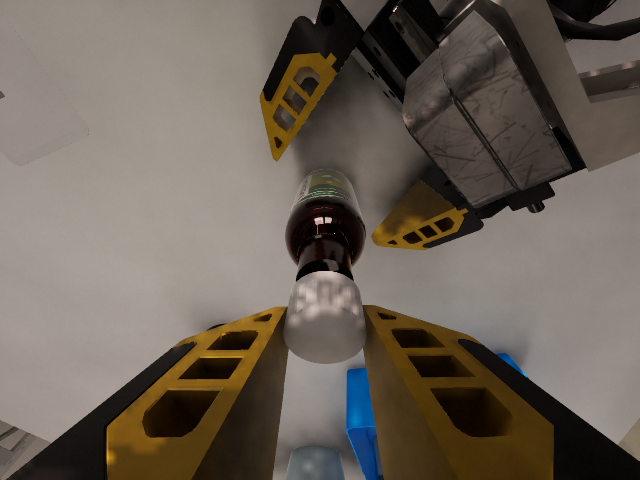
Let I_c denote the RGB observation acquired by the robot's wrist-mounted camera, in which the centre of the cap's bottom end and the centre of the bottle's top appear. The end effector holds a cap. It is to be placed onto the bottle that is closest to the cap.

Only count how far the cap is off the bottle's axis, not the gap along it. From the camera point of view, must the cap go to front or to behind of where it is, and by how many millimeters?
To front, 2.7 mm

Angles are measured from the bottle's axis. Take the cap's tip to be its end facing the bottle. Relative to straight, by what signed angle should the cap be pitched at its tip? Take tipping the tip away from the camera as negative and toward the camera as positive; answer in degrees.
+1.9°
